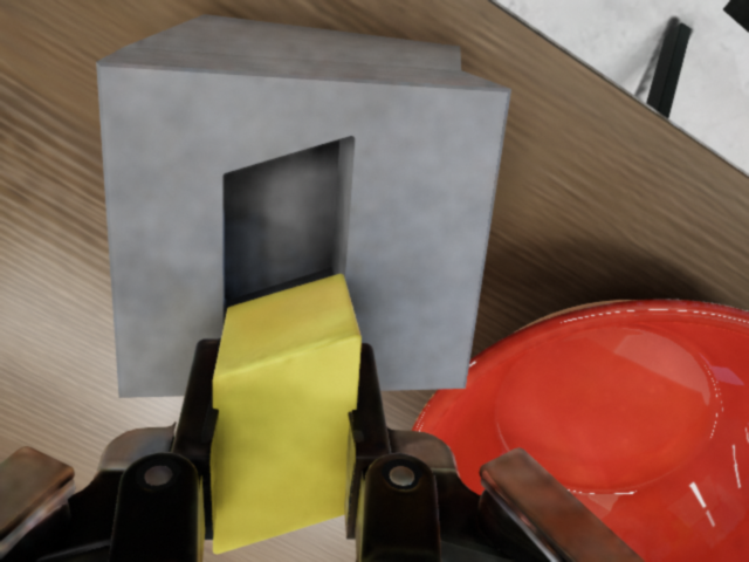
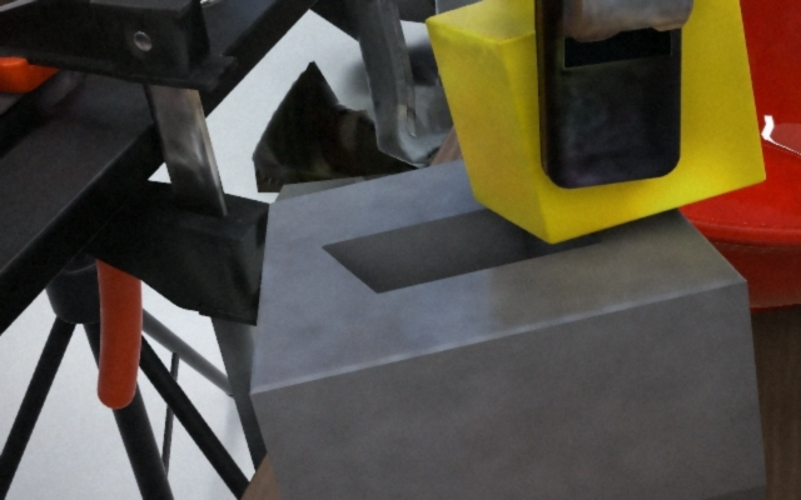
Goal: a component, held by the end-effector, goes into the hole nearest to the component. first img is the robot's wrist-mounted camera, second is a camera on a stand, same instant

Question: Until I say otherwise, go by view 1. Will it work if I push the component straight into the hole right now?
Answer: Not yet. Swing the component's tail end 4° to the right and 5° away from the viewer, pivoting on its leading end. Move the component 5 mm to the right and 30 mm toward the viewer. Then slide it straight in.
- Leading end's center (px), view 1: (283, 365)
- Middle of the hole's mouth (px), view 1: (286, 241)
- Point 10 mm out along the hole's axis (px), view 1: (289, 257)
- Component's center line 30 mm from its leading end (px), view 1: (281, 430)
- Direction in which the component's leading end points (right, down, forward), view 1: [-0.11, -0.32, 0.94]
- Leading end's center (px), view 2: (612, 191)
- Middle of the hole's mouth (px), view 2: (453, 244)
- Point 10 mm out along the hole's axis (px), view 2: (442, 194)
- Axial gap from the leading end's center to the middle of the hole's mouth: 3 mm
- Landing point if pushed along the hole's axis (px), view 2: (614, 207)
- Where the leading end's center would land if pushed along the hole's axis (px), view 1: (282, 359)
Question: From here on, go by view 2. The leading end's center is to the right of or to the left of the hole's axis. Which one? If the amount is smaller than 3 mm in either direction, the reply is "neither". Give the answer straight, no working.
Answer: Right
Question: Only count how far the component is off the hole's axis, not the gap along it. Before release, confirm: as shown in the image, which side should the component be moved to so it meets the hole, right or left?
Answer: Left
